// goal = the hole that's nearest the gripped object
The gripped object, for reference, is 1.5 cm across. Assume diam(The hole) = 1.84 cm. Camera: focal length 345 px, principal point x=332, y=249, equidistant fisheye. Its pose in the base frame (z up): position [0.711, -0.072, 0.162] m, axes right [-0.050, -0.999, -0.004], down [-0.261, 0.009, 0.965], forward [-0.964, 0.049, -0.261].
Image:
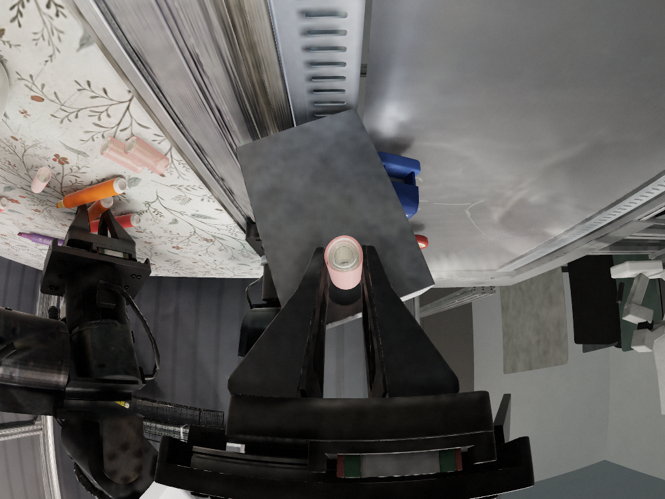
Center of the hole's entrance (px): x=344, y=286
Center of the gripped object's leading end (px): x=345, y=274
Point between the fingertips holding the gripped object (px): x=344, y=256
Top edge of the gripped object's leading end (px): x=345, y=258
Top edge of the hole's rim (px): x=344, y=267
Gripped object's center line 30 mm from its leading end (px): x=344, y=257
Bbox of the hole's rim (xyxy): [325, 267, 363, 305]
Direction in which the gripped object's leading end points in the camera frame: [0.06, 0.28, 0.96]
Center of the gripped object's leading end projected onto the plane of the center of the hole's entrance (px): x=346, y=274
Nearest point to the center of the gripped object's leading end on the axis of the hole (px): x=344, y=285
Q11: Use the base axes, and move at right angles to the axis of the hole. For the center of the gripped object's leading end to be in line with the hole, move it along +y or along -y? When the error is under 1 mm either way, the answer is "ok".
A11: ok
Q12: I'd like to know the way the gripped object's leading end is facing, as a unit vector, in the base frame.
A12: [-1.00, -0.01, 0.02]
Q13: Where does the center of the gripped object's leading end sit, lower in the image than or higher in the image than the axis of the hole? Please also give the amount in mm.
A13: Higher, 5.6 mm
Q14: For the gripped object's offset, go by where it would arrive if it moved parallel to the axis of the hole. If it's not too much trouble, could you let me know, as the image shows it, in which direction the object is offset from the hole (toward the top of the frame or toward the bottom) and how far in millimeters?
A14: Toward the top of the frame, 5.6 mm
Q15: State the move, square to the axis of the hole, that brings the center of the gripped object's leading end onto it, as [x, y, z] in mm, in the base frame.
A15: [0.0, 0.7, 5.6]
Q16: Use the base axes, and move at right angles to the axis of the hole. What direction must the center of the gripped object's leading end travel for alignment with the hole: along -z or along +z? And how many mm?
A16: +z, 5.6 mm
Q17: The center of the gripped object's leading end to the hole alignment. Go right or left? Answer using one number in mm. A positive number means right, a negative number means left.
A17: -0.7
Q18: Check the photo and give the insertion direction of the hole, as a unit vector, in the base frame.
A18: [-1.00, 0.00, 0.00]
